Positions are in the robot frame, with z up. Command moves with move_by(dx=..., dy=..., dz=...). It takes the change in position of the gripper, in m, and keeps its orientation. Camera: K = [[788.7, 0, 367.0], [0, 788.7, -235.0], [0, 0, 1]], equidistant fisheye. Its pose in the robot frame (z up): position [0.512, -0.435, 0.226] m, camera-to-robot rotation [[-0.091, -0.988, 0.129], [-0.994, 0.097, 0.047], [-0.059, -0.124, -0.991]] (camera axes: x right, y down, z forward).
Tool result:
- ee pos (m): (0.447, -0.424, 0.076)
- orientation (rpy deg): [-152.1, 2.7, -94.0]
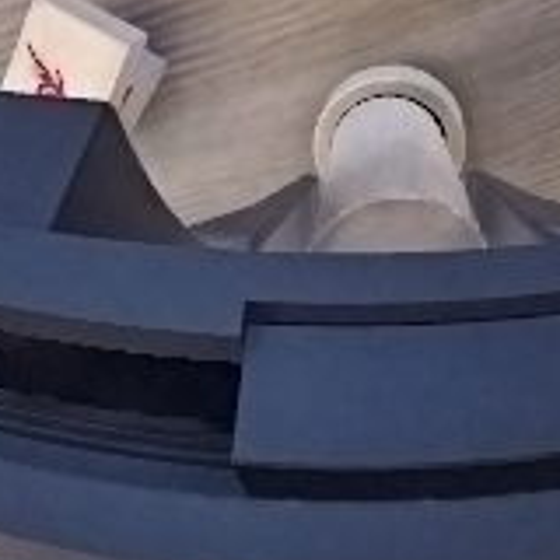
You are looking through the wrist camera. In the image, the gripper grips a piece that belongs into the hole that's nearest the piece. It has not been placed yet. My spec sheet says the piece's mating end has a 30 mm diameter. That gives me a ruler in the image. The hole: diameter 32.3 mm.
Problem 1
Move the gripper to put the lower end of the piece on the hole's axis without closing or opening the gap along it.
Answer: move_by(dx=-0.002, dy=0.000, dz=0.000)
